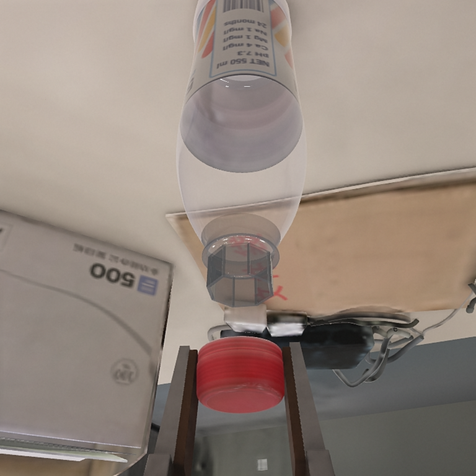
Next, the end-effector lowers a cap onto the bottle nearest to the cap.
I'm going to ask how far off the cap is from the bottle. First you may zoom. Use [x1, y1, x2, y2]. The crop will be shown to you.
[90, 220, 330, 460]
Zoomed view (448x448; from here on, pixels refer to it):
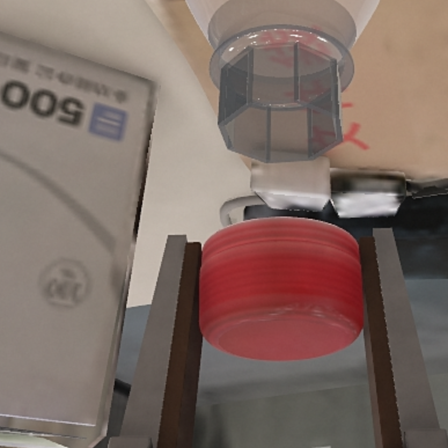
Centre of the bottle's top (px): (281, 133)
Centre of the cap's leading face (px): (280, 249)
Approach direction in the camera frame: [0.01, -0.79, 0.61]
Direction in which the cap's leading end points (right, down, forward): [-0.01, -0.79, 0.61]
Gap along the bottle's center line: 21.2 mm
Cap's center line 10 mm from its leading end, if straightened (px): (280, 298)
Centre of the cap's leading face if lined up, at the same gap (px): (280, 228)
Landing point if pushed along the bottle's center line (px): (281, 157)
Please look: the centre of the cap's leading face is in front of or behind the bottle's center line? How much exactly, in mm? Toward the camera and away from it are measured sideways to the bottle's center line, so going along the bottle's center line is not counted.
10.5 mm behind
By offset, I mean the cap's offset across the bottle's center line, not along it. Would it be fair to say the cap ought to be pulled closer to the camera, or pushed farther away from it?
pulled
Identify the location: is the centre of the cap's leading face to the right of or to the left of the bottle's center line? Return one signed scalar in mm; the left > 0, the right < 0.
0.0
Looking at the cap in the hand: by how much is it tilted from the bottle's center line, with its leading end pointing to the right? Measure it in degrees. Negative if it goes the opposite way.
-1.0
